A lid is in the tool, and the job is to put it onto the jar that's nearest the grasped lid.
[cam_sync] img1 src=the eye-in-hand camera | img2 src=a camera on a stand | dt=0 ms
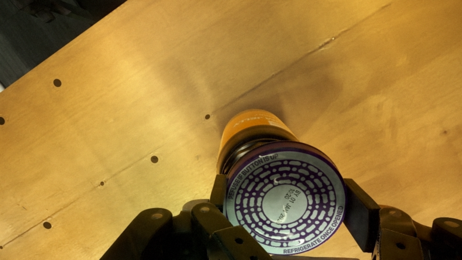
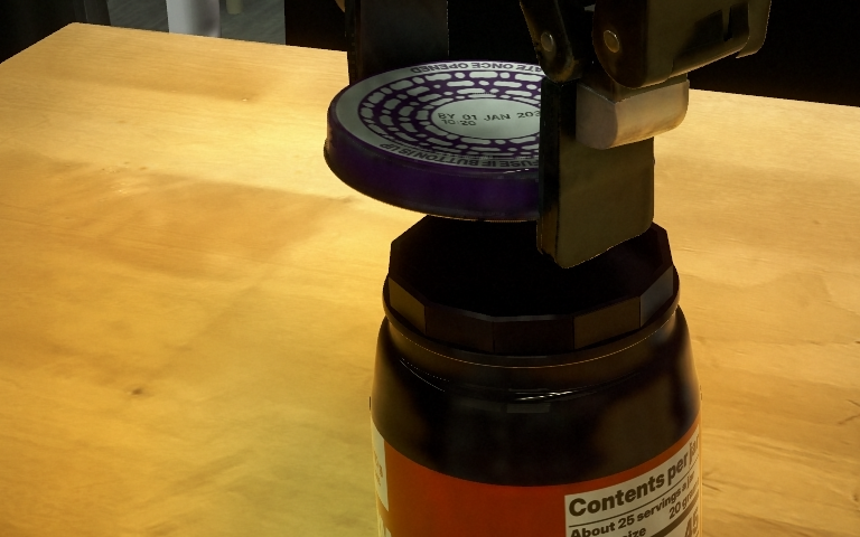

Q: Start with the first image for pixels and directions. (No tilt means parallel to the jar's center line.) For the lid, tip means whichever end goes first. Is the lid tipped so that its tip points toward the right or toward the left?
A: Its tip points toward the right.
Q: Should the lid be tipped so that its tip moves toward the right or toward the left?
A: Its tip should move toward the left.
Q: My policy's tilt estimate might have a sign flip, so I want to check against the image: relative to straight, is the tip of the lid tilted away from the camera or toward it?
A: The tip is tilted toward the camera.
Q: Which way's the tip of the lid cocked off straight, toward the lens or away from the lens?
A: Toward
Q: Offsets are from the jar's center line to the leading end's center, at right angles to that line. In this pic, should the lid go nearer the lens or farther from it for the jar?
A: Farther
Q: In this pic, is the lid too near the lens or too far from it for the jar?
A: Too near
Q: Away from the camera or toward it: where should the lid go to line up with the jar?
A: Away from it
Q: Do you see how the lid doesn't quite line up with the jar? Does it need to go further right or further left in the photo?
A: It needs to go further left.
